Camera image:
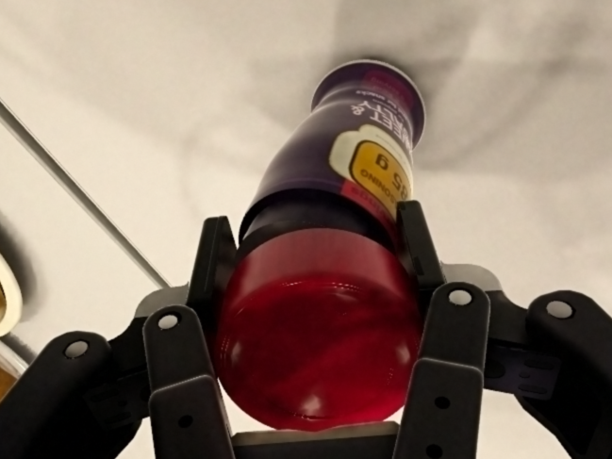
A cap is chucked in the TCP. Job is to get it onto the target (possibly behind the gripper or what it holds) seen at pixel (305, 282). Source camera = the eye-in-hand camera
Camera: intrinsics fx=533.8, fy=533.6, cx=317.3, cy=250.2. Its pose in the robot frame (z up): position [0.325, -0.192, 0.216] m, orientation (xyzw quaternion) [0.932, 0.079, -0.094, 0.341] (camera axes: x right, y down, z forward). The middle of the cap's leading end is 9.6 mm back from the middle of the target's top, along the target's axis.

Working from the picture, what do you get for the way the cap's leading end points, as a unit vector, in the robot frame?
[-0.22, -0.18, -0.96]

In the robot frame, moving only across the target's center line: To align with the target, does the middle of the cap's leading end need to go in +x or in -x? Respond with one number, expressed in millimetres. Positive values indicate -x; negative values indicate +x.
6.4

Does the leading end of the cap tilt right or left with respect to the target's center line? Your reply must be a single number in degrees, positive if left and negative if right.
11.1

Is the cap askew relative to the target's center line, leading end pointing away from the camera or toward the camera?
away

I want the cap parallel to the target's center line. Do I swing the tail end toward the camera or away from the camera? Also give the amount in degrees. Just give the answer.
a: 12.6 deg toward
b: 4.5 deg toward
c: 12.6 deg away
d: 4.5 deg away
c

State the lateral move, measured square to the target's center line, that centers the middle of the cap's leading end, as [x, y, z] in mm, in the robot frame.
[-6.4, 0.0, 0.0]
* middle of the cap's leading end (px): (320, 312)
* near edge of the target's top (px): (323, 226)
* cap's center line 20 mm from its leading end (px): (321, 364)
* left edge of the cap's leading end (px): (225, 290)
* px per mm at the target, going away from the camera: 2.5
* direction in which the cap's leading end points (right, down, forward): [-0.01, -0.50, 0.86]
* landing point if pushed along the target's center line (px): (327, 287)
